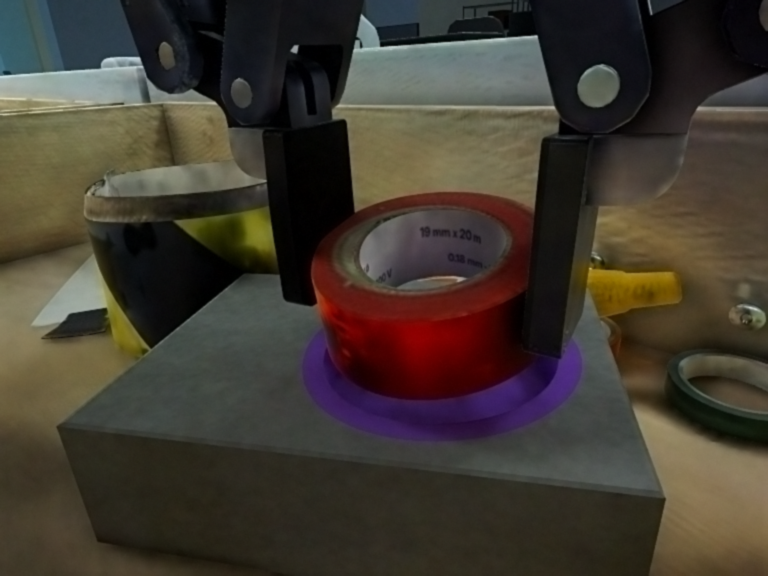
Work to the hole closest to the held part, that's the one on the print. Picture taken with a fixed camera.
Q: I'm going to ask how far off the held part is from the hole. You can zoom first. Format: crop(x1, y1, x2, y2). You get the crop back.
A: crop(200, 146, 630, 576)
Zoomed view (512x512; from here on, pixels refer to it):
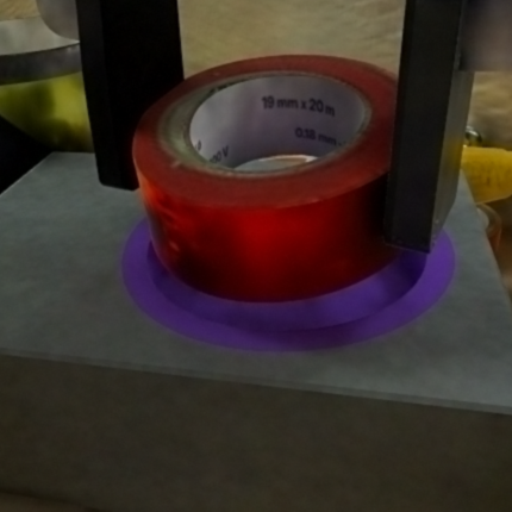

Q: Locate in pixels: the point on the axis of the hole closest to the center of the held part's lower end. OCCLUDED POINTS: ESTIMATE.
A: [280, 192]

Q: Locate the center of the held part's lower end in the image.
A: [281, 202]

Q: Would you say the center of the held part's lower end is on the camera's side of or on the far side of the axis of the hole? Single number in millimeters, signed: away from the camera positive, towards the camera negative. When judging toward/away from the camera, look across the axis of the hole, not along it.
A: -4.2

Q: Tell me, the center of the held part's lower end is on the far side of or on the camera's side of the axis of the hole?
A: camera's side

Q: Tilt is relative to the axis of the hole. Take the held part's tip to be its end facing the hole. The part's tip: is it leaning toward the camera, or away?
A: away

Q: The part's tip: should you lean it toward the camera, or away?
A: toward

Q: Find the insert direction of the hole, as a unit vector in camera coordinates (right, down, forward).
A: [0.04, 0.92, 0.39]

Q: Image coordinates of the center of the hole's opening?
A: [280, 241]

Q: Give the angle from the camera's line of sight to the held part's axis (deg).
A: 53.3

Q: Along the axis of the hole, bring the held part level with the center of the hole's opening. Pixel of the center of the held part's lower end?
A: [281, 252]

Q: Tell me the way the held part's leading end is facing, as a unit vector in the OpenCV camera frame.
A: [0.14, 0.83, 0.54]

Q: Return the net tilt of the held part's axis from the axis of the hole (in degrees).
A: 11.6
